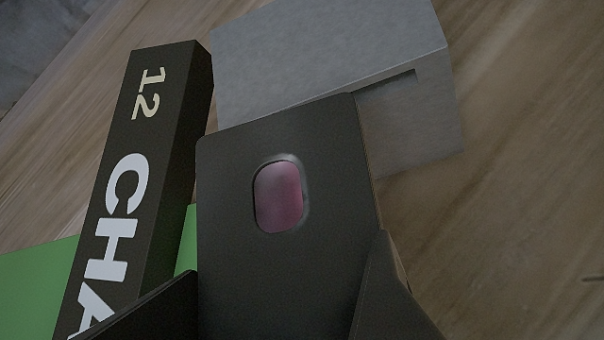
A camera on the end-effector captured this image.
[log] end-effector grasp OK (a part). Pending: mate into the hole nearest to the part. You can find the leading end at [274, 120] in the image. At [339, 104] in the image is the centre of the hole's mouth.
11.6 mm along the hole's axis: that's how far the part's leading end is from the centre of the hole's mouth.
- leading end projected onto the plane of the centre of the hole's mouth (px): [270, 93]
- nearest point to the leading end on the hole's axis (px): [345, 128]
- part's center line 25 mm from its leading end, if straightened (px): [284, 183]
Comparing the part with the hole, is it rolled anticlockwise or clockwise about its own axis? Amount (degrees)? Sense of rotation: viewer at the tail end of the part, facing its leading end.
1° clockwise
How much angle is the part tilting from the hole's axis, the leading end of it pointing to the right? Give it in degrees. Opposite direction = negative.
3
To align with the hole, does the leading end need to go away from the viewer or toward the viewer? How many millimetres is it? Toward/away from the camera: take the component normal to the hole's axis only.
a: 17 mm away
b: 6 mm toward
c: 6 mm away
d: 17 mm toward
a
